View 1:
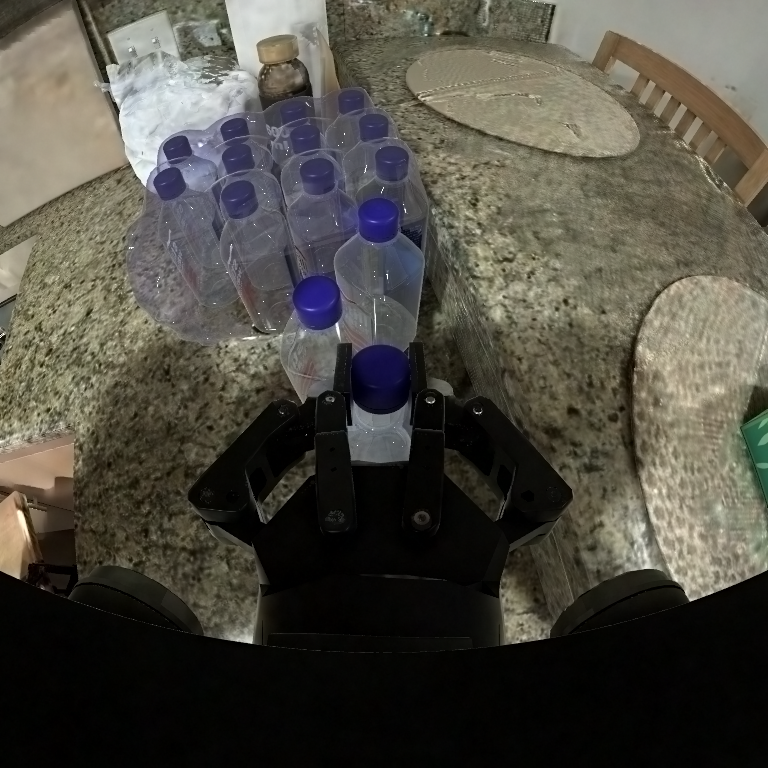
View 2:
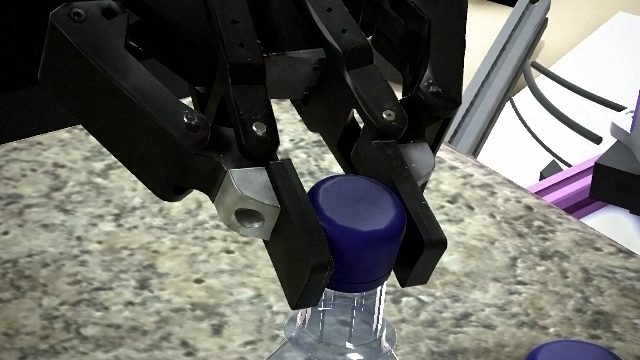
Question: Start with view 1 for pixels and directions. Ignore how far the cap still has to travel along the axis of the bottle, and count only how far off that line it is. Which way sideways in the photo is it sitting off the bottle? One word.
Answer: right
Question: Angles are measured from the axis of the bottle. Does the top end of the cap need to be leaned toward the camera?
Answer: Yes
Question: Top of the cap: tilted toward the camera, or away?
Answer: Away
